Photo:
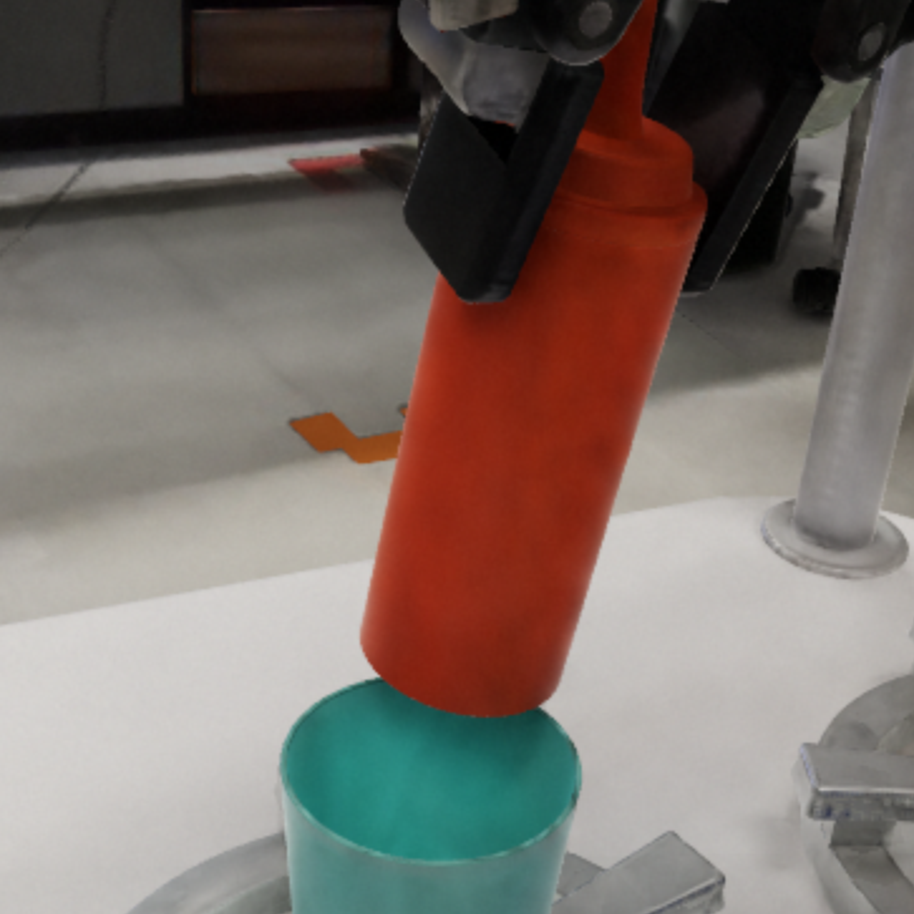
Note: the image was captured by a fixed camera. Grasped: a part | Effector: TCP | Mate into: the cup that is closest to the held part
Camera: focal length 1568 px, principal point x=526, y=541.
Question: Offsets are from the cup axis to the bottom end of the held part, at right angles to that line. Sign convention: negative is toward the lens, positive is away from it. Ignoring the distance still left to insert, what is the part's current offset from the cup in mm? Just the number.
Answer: 21
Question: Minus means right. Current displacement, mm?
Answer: -3 mm
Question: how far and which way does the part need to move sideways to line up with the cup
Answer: 3 mm left
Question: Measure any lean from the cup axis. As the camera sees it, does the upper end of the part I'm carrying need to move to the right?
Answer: No
